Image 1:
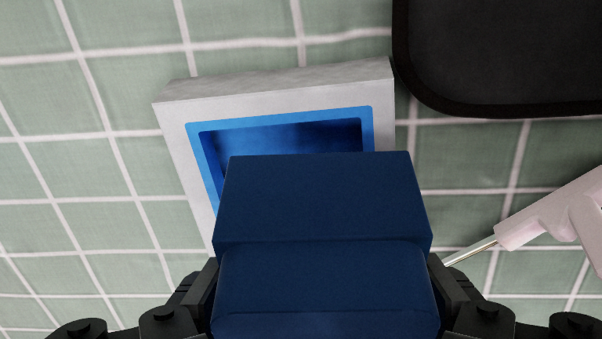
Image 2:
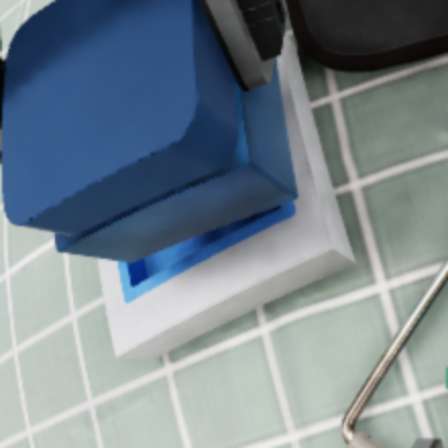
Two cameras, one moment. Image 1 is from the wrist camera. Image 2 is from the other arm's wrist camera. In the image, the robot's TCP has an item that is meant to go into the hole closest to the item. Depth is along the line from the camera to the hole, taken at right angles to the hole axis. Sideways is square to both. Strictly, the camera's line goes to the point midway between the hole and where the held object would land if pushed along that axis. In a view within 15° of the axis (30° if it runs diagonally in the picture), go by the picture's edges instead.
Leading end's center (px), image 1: (319, 214)
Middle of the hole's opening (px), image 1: (289, 190)
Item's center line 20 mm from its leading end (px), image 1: (321, 254)
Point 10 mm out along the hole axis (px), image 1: (287, 205)
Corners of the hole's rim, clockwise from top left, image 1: (197, 131), (360, 116), (369, 240), (234, 247)
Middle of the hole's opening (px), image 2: (184, 167)
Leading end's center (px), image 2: (195, 140)
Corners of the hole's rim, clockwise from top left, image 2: (111, 138), (248, 57), (281, 207), (131, 288)
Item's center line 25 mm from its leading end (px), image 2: (156, 115)
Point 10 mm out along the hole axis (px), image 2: (169, 158)
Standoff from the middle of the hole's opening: 14.2 mm
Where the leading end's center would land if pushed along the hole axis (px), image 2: (216, 155)
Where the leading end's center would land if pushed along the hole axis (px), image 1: (321, 192)
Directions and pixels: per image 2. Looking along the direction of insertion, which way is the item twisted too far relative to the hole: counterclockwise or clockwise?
clockwise
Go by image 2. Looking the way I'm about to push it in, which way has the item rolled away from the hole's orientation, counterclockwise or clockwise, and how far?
Clockwise, 6°.
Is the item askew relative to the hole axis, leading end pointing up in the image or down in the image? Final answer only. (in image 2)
Up
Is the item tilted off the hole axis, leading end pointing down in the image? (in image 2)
No
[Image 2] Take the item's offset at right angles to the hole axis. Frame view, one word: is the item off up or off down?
up
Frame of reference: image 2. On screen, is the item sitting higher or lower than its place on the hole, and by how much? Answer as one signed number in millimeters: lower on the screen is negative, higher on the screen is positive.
+9.4 mm
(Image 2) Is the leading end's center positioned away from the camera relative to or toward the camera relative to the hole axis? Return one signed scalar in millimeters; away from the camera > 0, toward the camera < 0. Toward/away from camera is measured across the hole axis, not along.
-9.5
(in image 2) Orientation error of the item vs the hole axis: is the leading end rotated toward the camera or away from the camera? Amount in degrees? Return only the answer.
7° away
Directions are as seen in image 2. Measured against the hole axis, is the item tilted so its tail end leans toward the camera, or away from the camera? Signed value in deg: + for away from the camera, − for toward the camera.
-7
